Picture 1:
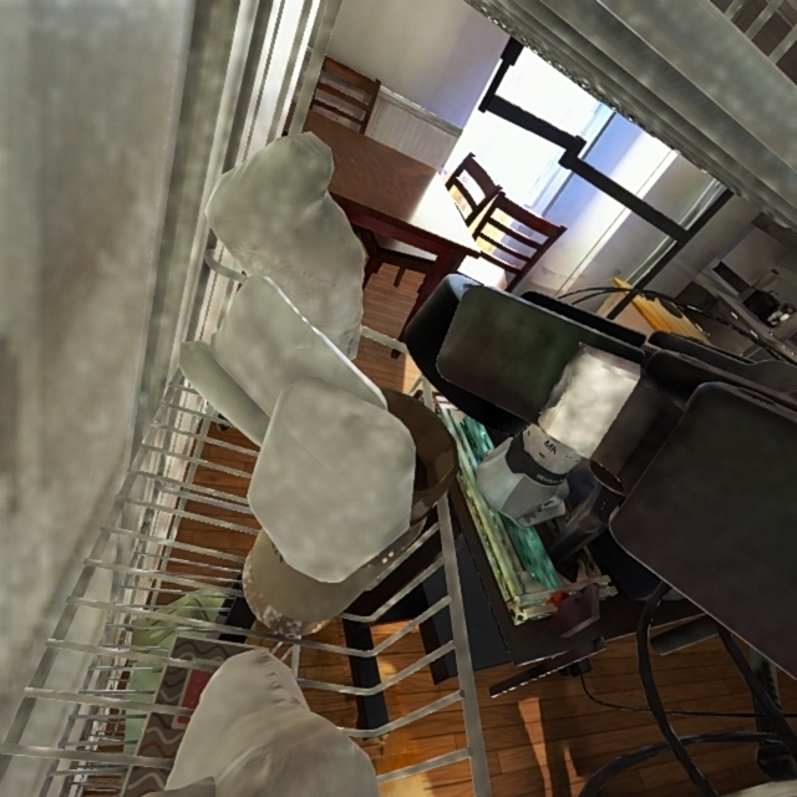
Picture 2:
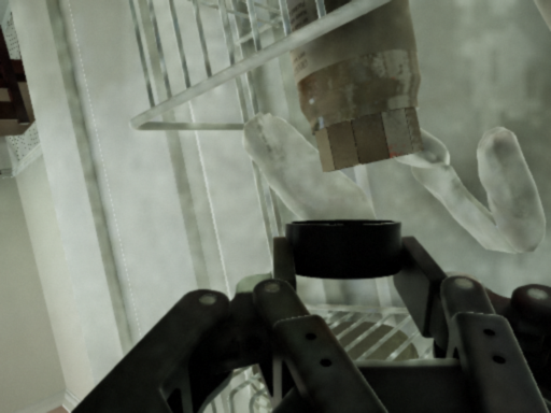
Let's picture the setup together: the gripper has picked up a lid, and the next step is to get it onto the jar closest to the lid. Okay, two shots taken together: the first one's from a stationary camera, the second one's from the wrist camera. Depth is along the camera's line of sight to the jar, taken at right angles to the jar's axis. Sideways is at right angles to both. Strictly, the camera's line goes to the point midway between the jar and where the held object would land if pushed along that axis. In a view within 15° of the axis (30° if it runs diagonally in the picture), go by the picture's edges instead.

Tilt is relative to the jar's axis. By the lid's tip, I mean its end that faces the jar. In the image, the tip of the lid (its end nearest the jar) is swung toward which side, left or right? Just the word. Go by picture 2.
right
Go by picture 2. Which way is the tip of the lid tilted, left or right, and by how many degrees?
Right, 10 degrees
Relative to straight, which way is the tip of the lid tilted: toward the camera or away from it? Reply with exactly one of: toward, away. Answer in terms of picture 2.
away
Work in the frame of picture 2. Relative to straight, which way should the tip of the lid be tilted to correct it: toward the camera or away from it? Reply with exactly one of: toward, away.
toward
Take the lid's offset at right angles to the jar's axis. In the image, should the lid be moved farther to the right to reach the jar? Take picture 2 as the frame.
Yes
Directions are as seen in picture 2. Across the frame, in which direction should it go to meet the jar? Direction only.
right
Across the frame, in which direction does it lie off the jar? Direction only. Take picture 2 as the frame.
left
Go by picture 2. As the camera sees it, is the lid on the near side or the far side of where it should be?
the near side
